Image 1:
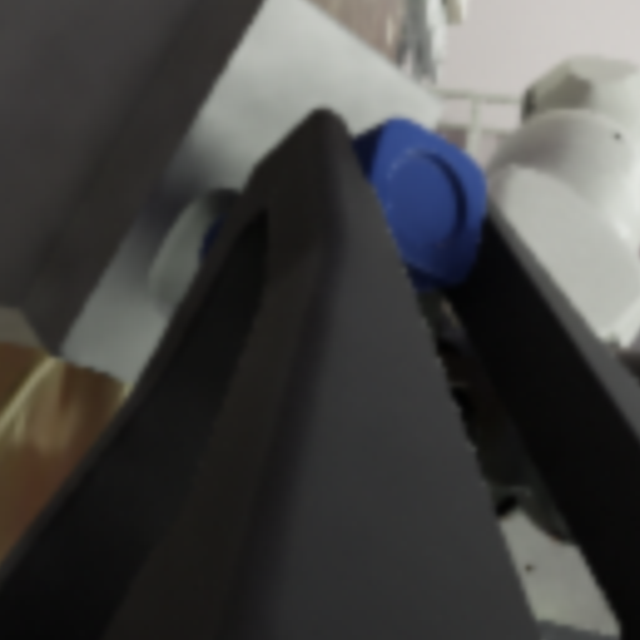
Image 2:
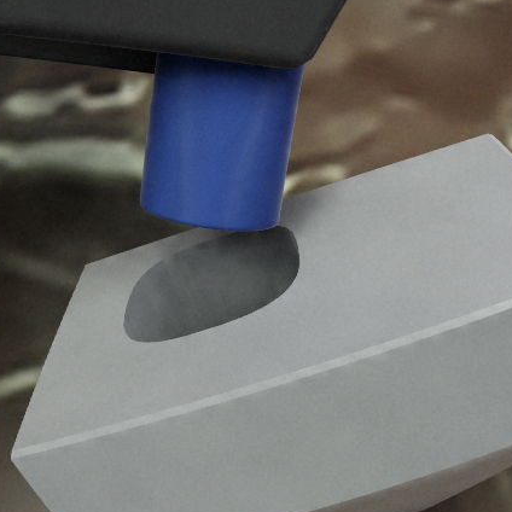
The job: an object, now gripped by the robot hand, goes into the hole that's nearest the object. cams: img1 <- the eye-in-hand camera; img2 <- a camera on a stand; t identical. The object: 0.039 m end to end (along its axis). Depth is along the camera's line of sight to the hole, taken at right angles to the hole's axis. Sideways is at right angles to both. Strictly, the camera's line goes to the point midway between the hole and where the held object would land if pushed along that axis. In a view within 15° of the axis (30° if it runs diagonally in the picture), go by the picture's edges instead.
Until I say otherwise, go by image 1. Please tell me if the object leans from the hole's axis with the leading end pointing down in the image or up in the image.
down
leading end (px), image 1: (250, 263)
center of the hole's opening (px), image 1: (225, 265)
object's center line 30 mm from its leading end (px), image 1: (377, 217)
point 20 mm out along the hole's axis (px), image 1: (293, 319)
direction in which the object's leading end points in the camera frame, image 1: [-0.58, 0.30, 0.75]
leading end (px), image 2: (209, 213)
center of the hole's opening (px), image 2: (210, 278)
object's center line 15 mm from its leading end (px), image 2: (228, 78)
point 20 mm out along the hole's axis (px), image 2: (143, 118)
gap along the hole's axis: 7.2 mm
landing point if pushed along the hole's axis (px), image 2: (231, 266)
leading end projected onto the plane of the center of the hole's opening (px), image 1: (227, 246)
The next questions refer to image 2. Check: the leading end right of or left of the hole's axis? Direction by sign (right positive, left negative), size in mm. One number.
2.8
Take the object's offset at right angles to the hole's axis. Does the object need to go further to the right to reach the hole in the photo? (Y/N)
N
